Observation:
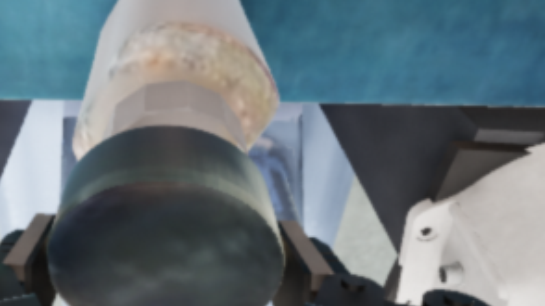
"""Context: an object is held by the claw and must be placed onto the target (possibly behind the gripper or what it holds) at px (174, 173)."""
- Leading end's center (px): [165, 212]
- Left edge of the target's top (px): [99, 175]
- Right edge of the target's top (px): [250, 170]
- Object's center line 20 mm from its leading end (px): [164, 262]
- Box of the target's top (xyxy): [99, 107, 248, 229]
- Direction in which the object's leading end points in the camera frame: [0.04, -0.58, 0.81]
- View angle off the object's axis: 41 deg
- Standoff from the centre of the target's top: 35.5 mm
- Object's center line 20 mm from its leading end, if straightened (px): [166, 261]
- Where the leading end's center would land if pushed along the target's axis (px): [164, 146]
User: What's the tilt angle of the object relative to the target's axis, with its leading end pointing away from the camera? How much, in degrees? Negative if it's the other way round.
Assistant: -1
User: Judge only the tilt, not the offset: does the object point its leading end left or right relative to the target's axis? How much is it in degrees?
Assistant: Right, 1 deg
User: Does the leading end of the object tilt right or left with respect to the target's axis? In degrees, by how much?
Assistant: Right, 1 deg
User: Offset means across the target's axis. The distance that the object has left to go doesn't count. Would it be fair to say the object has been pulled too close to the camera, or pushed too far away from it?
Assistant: pulled
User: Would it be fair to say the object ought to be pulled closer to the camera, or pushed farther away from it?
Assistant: pushed
